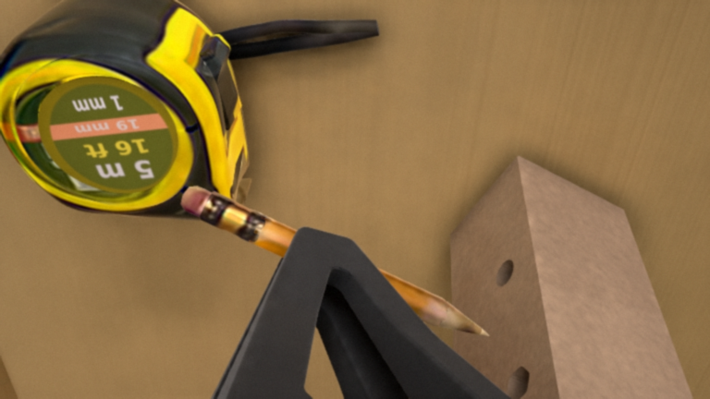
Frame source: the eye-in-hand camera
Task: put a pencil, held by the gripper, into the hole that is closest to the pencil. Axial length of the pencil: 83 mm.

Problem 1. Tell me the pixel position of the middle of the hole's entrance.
x=517, y=384
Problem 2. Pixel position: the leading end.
x=490, y=336
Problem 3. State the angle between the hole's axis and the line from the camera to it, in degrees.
58
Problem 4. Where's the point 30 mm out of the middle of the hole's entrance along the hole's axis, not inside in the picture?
x=413, y=340
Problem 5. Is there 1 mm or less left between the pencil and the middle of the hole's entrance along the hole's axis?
No
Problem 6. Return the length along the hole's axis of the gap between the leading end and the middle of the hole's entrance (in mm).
9.8
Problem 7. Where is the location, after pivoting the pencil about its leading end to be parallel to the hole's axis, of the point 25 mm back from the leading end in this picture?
x=404, y=298
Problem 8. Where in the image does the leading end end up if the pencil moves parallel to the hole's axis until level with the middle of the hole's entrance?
x=522, y=350
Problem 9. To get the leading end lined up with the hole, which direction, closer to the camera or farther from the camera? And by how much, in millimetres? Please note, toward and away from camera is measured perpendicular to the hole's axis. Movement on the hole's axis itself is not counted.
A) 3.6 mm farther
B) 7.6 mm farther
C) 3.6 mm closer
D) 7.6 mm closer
C
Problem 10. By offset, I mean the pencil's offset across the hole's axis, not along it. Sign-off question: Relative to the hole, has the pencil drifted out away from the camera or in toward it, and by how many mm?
Out away from the camera, 3.6 mm
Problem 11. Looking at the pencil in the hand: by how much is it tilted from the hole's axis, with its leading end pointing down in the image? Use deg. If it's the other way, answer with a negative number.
2
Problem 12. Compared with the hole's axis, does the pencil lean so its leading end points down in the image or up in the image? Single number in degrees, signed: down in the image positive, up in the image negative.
2
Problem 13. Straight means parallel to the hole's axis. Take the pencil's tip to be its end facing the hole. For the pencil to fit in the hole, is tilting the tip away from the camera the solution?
Yes
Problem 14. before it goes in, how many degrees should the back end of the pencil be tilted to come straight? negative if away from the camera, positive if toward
+2°
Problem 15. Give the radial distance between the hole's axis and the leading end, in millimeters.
9.1
